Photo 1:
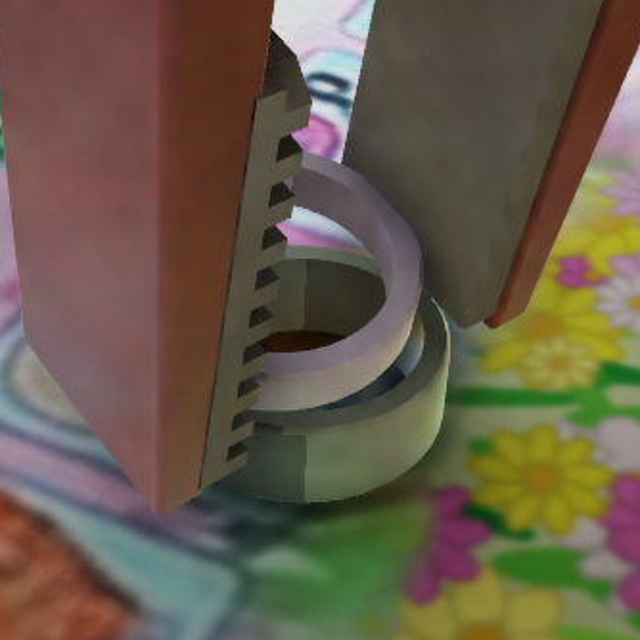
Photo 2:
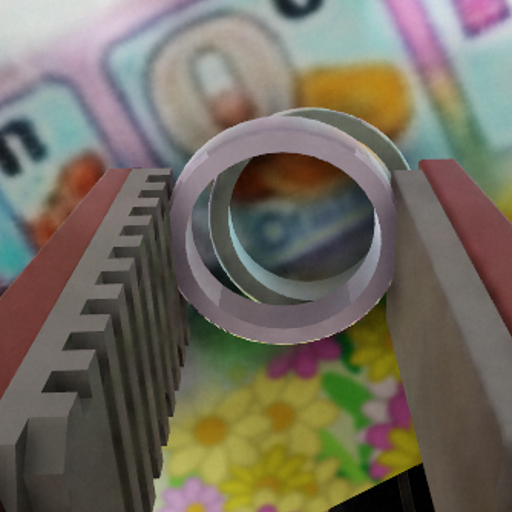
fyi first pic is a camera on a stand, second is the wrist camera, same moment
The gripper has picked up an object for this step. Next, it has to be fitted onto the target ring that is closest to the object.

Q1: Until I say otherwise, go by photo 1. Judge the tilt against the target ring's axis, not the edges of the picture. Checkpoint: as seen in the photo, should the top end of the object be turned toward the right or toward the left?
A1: left
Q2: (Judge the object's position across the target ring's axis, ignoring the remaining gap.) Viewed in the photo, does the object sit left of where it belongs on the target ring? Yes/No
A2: Yes
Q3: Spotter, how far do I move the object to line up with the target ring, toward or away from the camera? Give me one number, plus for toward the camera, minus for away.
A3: -2.2 mm
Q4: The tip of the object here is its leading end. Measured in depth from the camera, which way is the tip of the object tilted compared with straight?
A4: Away from the camera
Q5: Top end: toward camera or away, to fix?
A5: away
